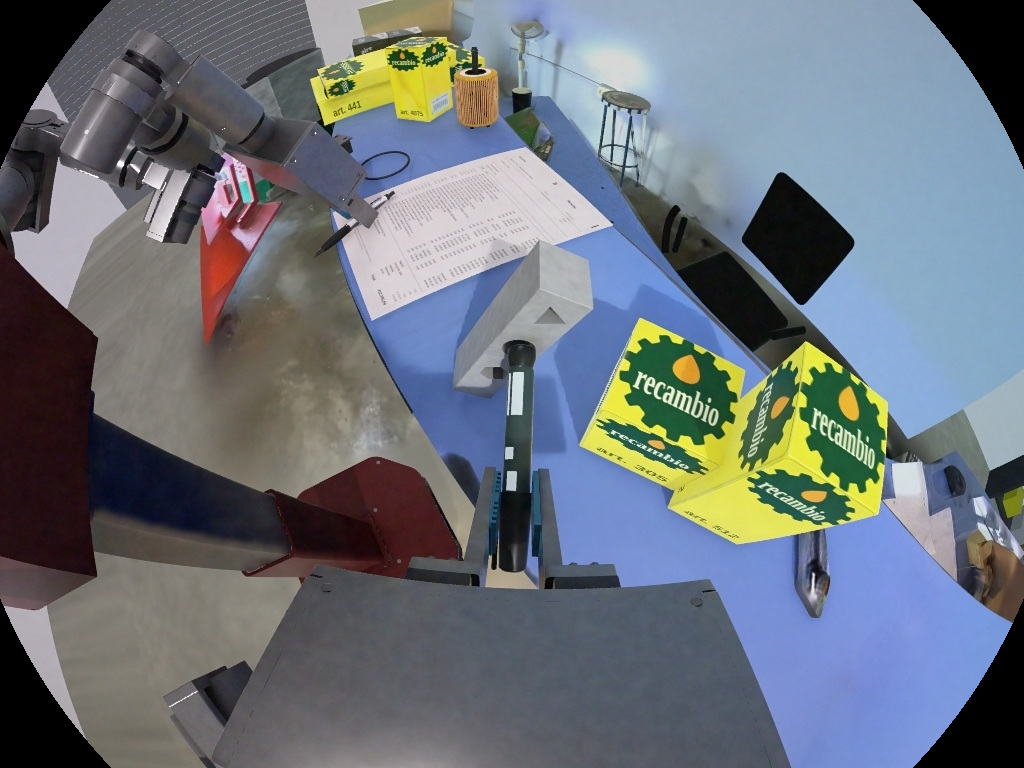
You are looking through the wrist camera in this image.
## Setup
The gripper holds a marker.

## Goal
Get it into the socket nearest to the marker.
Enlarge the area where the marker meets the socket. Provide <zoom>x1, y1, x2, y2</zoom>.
<zoom>440, 290, 580, 430</zoom>
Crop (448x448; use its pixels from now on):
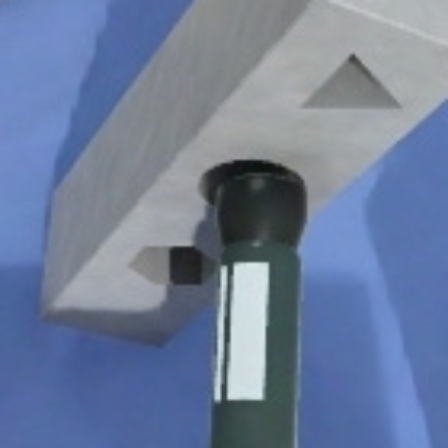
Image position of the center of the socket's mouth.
(251, 188)
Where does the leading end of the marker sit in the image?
(262, 185)
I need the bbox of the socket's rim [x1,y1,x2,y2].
[198, 159, 305, 215]
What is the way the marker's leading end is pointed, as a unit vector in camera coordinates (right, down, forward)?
[0.04, -0.96, 0.28]
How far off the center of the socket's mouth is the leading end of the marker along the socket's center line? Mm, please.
1.5 mm
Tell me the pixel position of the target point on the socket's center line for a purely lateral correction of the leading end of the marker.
(251, 195)
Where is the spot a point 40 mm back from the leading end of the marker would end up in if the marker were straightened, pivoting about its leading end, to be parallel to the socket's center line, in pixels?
(256, 377)
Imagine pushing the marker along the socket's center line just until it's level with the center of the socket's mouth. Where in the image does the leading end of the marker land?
(263, 178)
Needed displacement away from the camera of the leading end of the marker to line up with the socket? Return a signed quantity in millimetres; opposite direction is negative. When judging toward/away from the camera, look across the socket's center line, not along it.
4.0
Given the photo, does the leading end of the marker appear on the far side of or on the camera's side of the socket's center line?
camera's side
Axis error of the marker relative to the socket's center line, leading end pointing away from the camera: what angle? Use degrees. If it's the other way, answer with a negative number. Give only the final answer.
-10
